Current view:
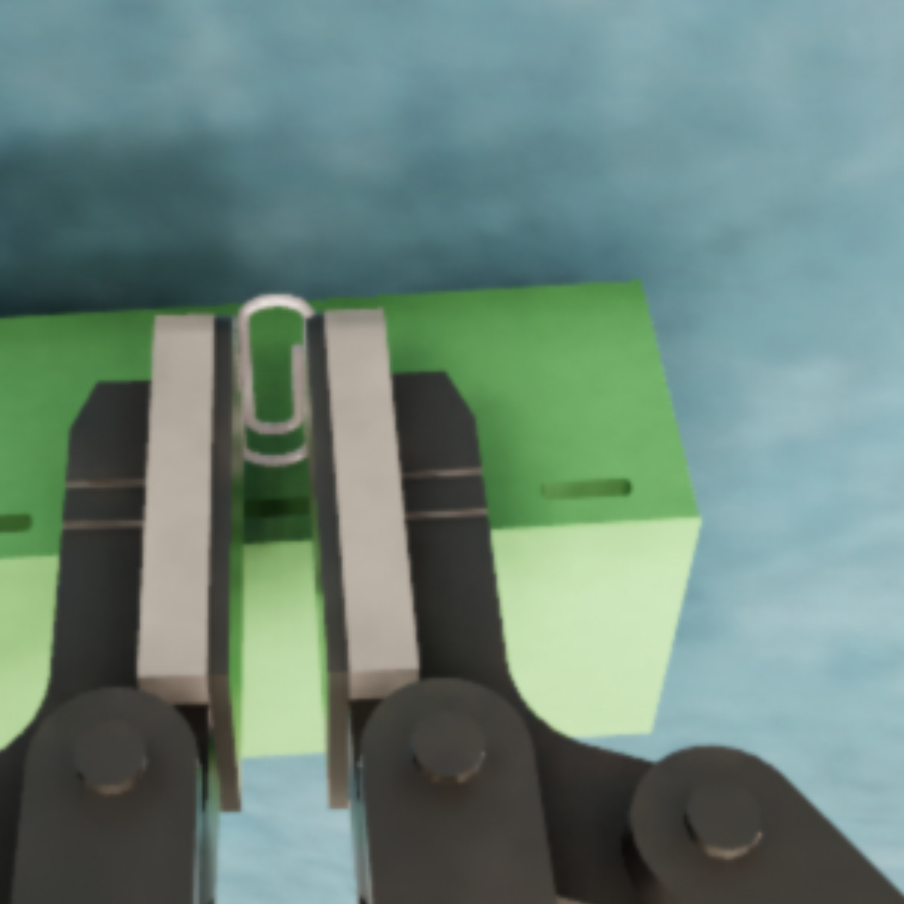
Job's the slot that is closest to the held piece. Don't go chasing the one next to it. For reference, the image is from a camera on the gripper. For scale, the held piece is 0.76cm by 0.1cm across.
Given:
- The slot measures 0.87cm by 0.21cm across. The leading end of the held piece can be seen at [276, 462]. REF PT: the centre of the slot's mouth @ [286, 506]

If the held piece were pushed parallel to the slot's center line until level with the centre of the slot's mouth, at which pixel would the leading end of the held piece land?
[276, 466]

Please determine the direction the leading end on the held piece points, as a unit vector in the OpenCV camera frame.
[0.02, 0.48, 0.88]

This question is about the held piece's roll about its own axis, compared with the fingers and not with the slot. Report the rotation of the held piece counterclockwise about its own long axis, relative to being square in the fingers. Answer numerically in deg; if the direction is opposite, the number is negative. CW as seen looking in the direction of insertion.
1

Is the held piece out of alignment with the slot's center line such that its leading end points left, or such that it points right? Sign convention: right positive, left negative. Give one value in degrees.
0

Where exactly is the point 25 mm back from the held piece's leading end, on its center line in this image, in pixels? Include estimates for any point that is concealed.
[269, 323]

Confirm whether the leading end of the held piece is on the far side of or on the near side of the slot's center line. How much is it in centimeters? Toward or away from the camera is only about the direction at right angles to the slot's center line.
far side, 0.50 cm

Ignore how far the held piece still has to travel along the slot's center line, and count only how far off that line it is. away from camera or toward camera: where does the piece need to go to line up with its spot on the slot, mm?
toward camera, 5.0 mm

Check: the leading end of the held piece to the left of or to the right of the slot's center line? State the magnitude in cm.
left, 0.07 cm

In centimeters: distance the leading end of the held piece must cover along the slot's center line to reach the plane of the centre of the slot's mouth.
0.06 cm

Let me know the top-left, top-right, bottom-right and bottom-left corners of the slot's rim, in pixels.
[240, 500], [331, 495], [332, 513], [241, 518]

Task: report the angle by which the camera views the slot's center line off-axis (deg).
38°

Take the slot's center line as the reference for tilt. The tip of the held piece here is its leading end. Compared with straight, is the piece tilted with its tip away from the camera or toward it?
It's tilted with its tip away from the camera.

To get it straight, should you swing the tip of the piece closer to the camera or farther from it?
closer
